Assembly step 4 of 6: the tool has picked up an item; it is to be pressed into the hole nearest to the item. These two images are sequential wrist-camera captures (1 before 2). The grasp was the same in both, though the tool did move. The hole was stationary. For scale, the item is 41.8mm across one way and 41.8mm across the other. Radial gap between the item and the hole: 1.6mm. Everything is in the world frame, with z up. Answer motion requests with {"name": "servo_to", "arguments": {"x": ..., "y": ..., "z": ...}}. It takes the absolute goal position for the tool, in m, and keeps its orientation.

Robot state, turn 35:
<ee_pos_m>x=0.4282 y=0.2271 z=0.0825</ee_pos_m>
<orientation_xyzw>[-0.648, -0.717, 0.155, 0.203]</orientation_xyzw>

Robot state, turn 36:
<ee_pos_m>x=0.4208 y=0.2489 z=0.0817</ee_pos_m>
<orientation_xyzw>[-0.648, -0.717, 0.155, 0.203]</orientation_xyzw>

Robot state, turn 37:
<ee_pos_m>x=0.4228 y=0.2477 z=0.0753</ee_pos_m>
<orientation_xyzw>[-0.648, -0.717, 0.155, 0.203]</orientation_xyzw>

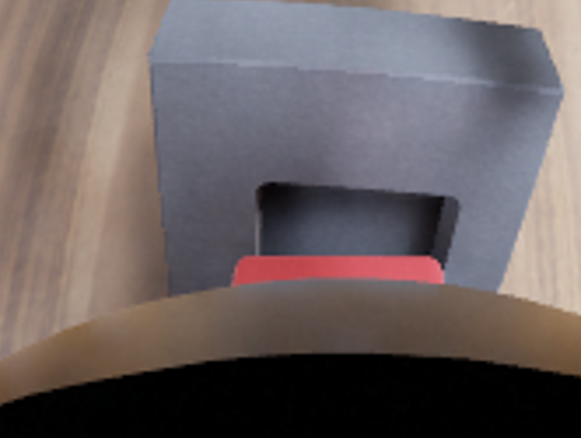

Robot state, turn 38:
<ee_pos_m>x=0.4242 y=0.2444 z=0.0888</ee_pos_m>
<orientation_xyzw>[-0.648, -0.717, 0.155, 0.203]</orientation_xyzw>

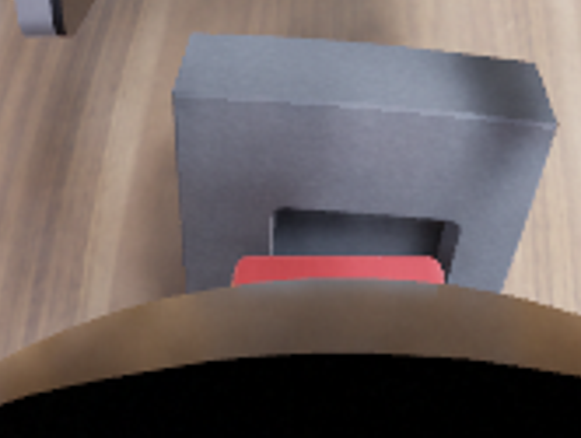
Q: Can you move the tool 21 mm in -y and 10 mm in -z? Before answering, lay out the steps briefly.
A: Now at x=0.4242 y=0.2444 z=0.0888
Move by x=0.0000 y=-0.0210 z=-0.0100
x: 0.4242 + 0.0000 = 0.4242
y: 0.2444 - 0.0210 = 0.2234
z: 0.0888 - 0.0100 = 0.0788
Final answer: {"name": "servo_to", "arguments": {"x": 0.4242, "y": 0.2234, "z": 0.0788}}
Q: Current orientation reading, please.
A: [-0.648, -0.717, 0.155, 0.203]
